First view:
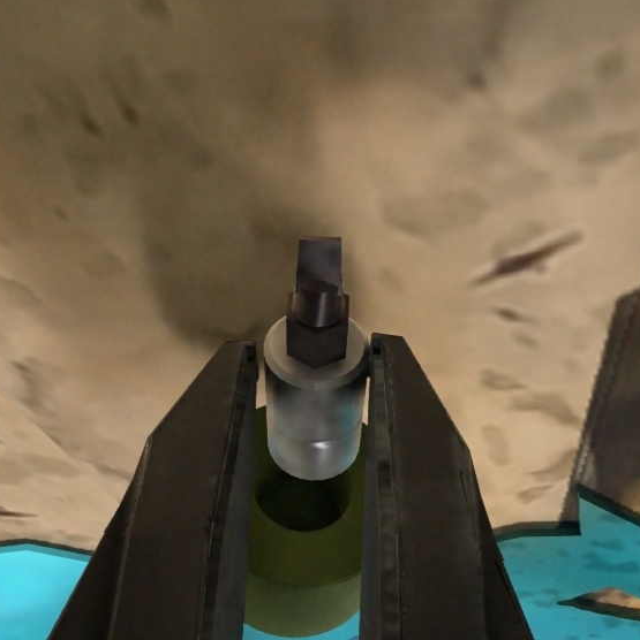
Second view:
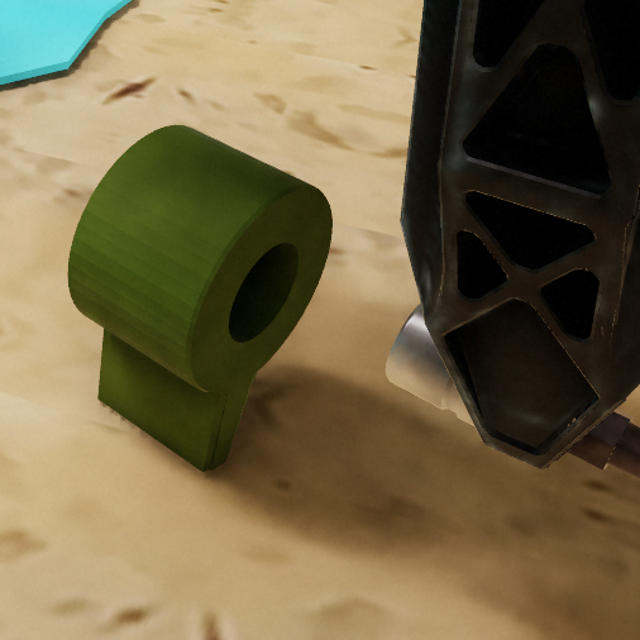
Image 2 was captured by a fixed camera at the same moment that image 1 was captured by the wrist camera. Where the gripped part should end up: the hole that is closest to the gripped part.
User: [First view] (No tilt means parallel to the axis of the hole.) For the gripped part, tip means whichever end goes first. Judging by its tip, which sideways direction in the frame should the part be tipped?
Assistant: Left
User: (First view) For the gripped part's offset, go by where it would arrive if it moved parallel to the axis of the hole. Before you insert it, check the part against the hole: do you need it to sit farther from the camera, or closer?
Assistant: Farther
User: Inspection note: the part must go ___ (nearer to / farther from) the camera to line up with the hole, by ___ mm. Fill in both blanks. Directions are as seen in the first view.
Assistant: Farther from, 5.1 mm
